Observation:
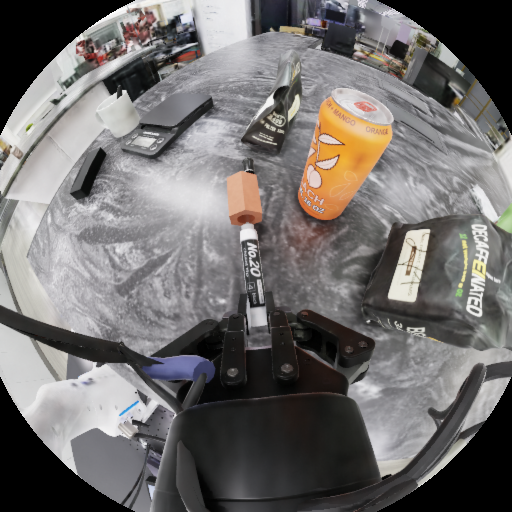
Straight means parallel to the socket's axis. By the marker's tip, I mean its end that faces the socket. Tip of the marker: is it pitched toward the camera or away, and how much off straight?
Toward, 4°
